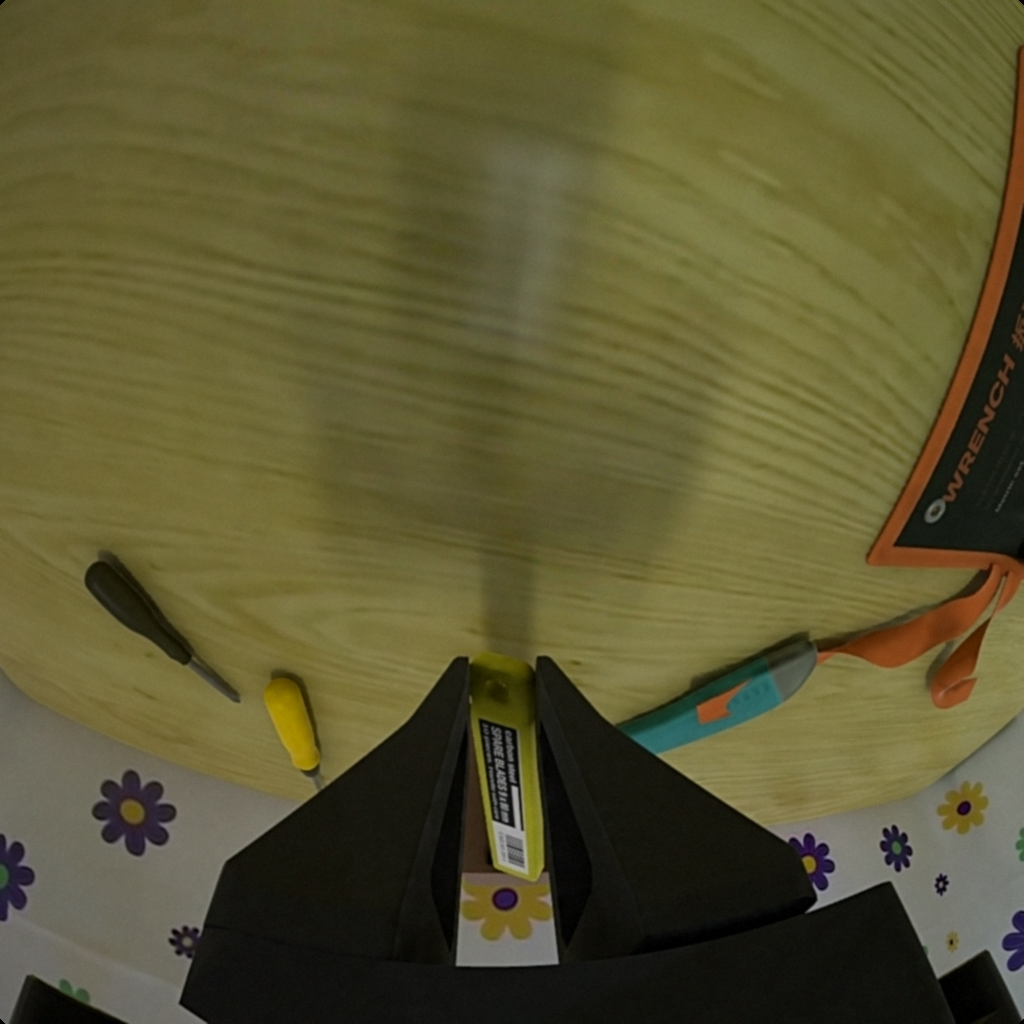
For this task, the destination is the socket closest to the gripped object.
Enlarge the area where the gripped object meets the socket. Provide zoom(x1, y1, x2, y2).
zoom(450, 790, 620, 960)
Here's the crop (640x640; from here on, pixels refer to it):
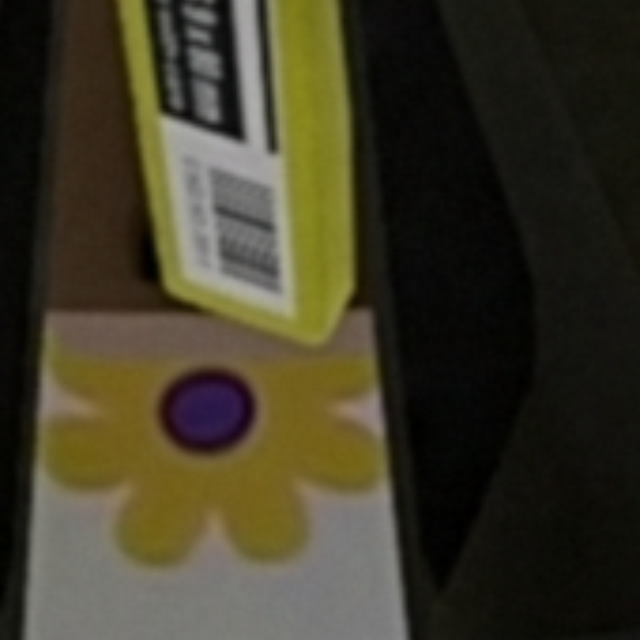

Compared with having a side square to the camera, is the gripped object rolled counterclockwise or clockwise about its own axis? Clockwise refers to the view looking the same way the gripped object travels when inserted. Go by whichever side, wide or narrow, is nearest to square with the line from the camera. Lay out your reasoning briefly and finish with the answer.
Across its leading end, its midline runs from (180, 263) to (340, 320)
Square to the camera, that would run from (171, 298) to (346, 284)
So it's rolled about 29° clockwise
Final answer: clockwise

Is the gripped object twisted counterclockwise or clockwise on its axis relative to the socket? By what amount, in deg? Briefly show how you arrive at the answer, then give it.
Across its leading end, its midline runs from (180, 263) to (340, 320)
Matched to the socket, that would run from (171, 293) to (347, 289)
So it's rolled about 25° clockwise
Final answer: 25° clockwise

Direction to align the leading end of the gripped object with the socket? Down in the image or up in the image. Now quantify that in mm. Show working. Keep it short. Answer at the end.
Leading end at (259, 292), socket at (219, 239)
Gap along the axis ≈ 3.8 mm
Pushed straight in, it lands at (260, 300)
Its miss has a component of 60.7 px down in the image
Scale that way ≈ 9.11 px/mm
Offset = 60.7 / 9.11 = 6.7 mm
Final answer: 6.7 mm up

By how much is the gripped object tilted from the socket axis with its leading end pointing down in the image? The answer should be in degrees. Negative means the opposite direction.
13

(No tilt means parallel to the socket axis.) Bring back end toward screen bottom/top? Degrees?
Toward screen bottom, 13°

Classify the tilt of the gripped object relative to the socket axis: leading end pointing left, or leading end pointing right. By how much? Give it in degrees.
1° right
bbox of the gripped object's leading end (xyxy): [162, 233, 356, 352]
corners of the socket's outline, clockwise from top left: (129, 198), (308, 196), (311, 279), (128, 281)
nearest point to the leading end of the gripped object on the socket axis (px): (218, 230)
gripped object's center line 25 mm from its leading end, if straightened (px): (253, 231)
